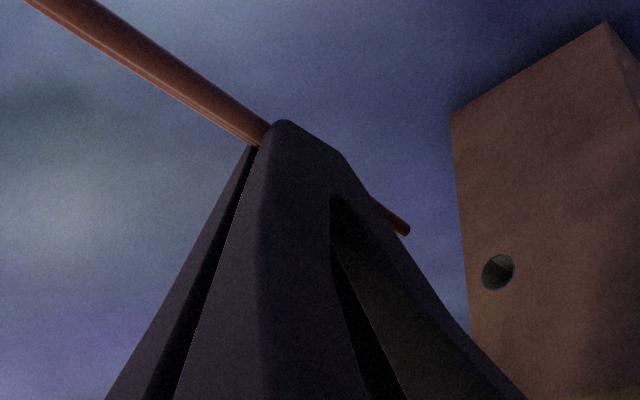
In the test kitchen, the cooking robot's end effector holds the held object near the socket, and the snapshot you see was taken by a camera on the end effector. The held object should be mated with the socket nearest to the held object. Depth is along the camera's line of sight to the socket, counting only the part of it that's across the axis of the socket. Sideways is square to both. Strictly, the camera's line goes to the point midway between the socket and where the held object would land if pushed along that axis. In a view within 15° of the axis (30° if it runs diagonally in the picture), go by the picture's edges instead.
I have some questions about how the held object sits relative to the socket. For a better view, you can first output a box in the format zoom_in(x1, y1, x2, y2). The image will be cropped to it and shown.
zoom_in(370, 130, 600, 360)
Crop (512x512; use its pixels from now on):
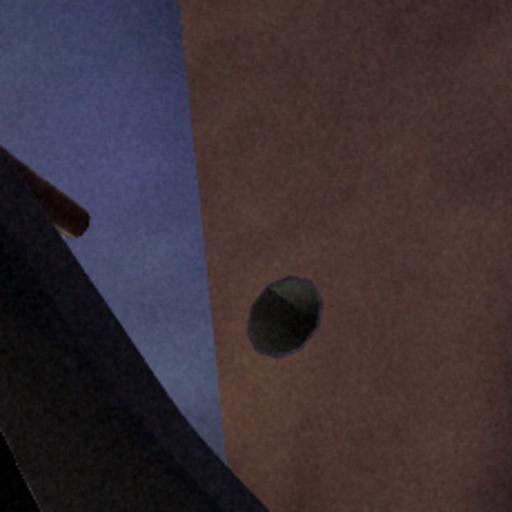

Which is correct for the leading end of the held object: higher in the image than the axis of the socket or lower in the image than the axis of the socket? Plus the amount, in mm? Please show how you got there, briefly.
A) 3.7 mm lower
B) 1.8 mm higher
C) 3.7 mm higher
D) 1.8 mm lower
Leading end at (77, 223), socket at (284, 316)
Gap along the axis ≈ 26.3 mm
Pushed straight in, it lands at (259, 348)
Its miss has a component of 39.8 px down in the image
Scale that way ≈ 10.83 px/mm
Offset = 39.8 / 10.83 = 3.7 mm
So: A
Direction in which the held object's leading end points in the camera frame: [0.69, 0.44, 0.57]
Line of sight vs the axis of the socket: 42°
